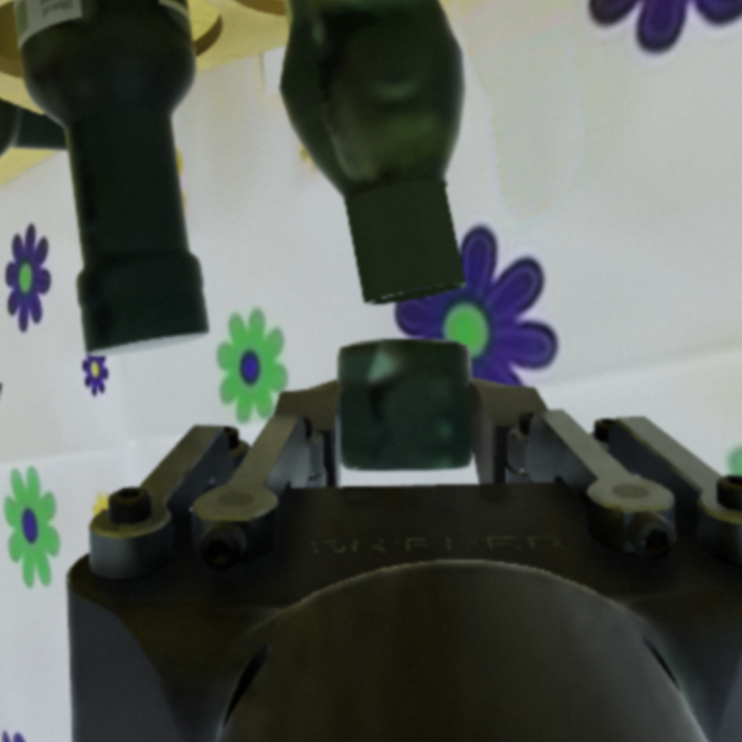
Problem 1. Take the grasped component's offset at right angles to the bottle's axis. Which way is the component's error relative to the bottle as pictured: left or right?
Left
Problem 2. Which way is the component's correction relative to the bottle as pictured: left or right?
Right
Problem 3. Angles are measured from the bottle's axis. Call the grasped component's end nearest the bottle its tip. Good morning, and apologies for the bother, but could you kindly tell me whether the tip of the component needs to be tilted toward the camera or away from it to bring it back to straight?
Toward
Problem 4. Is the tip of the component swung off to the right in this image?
Yes.
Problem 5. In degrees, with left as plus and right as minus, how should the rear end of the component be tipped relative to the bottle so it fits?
-9.8°
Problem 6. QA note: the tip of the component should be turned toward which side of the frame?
Left
